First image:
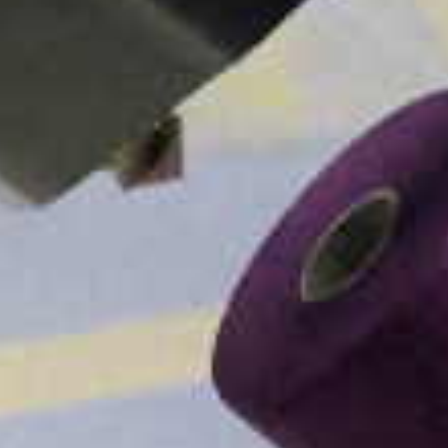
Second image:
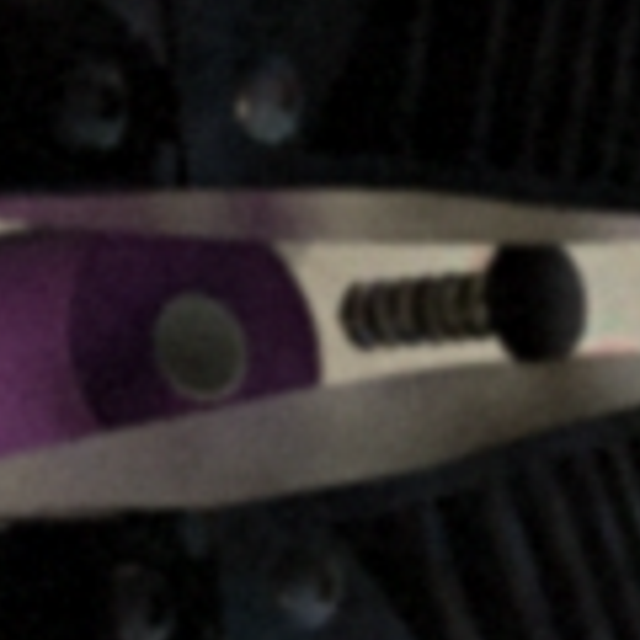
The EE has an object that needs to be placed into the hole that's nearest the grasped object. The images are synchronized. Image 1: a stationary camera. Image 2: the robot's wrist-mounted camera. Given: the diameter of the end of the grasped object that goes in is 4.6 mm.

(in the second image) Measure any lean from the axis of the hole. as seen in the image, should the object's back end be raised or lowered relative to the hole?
it should be raised.
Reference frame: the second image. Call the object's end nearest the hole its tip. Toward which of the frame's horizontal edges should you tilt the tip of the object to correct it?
Toward the bottom edge
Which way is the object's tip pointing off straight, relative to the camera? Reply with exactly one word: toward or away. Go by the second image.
toward
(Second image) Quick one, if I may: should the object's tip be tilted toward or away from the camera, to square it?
Away
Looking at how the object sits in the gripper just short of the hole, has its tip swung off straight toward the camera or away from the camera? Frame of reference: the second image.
Its tip has swung 6.4° toward the camera.
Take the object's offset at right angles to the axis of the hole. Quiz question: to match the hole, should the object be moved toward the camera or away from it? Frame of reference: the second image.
Toward it
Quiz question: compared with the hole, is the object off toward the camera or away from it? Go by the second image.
Away from it
